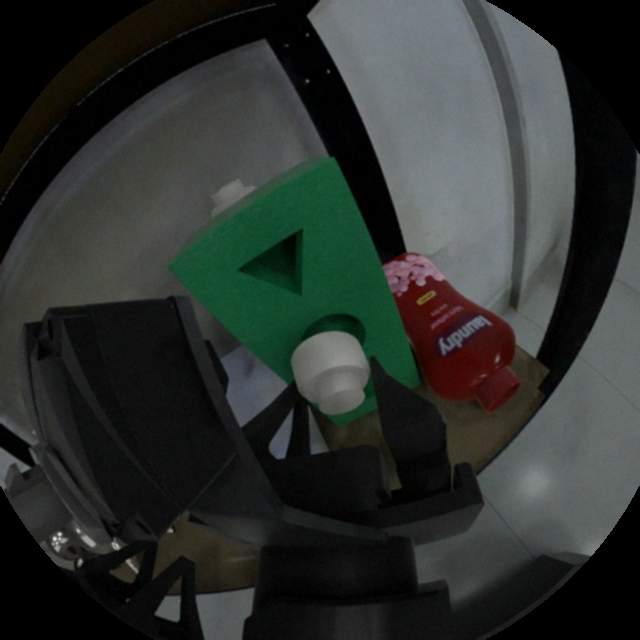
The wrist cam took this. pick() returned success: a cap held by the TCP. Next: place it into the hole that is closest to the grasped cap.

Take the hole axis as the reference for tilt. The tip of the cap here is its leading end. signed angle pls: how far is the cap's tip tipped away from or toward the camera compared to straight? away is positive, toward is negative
-4°
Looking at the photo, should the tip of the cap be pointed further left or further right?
It should be pointed further left.
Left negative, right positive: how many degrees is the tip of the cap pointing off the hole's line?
2°
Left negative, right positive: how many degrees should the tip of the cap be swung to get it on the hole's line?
-2°
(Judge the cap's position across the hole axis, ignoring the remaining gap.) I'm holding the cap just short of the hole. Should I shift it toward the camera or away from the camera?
I should shift it away from the camera.
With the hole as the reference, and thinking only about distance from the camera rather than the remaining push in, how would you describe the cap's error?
Closer to the camera than the target
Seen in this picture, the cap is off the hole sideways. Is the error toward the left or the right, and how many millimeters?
Toward the left, 8.2 mm
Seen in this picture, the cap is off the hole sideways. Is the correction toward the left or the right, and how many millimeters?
Toward the right, 8.2 mm
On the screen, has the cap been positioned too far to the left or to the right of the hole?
It has been positioned too far to the left.
